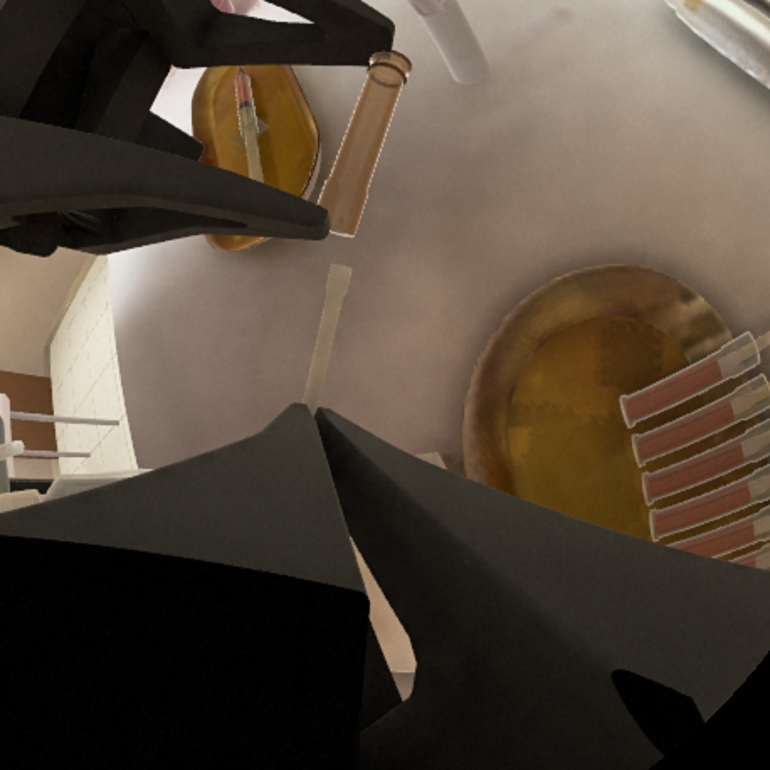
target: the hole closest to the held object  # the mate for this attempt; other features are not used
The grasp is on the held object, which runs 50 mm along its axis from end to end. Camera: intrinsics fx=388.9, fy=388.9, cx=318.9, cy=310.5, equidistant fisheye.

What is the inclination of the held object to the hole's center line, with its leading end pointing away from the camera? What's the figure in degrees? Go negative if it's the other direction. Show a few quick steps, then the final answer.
Leading end at (341, 264)
20 mm back along its center line: (319, 364)
If it were straight, that would be at (311, 365)
The difference has a component of 1.6 px away from the camera
At about 0.97 px/mm, that's 1.6 / 0.97 = 1.6 mm
Its rear end leans asin(1.6 / 20) = 5° that way, so its leading end points towards the camera
Answer: -5
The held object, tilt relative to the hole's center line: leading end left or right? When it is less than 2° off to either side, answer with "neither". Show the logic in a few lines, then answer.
Leading end at (341, 264)
20 mm back along its center line: (319, 364)
If it were straight, that would be at (311, 365)
The difference has a component of 7.3 px right
At about 5.14 px/mm, that's 7.3 / 5.14 = 1.4 mm
Its rear end leans asin(1.4 / 20) = 4° that way, so its leading end points left
Answer: Left
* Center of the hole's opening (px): (332, 228)
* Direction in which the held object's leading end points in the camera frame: [0.21, -0.97, -0.13]
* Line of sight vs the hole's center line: 81°
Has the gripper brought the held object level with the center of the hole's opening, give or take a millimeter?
No
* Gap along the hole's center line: 6.8 mm
